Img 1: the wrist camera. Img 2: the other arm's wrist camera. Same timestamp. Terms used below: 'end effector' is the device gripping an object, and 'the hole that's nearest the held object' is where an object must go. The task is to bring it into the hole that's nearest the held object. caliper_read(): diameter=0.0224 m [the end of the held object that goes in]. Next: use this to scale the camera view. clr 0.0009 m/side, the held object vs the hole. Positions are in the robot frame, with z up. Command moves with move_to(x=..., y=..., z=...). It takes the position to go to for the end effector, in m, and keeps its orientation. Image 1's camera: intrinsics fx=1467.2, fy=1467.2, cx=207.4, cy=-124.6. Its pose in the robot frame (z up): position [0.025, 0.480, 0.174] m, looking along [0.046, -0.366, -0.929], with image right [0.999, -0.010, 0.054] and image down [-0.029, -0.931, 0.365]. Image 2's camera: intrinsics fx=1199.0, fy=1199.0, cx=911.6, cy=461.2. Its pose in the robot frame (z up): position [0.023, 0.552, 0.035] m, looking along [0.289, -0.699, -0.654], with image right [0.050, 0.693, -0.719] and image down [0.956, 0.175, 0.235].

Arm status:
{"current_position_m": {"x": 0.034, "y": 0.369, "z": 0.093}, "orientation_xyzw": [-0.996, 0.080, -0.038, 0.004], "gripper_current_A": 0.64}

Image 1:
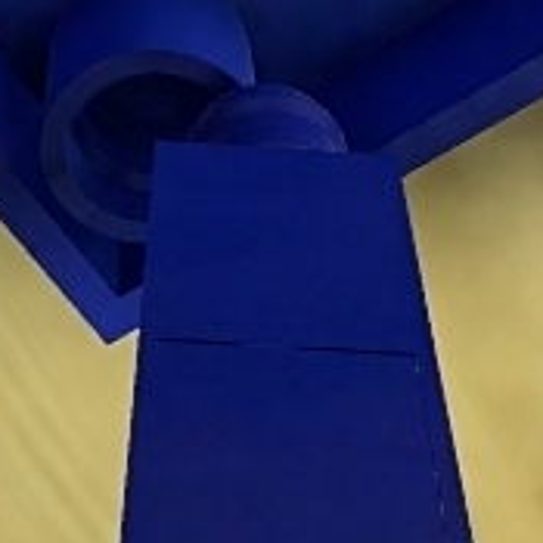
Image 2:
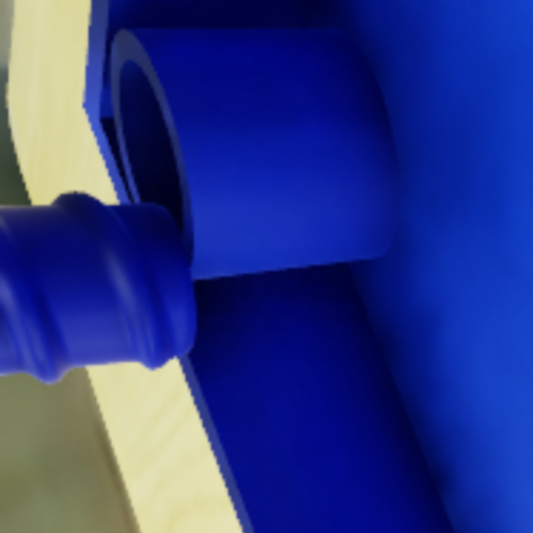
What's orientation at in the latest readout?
[-0.996, 0.080, -0.038, 0.004]
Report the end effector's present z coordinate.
0.093 m
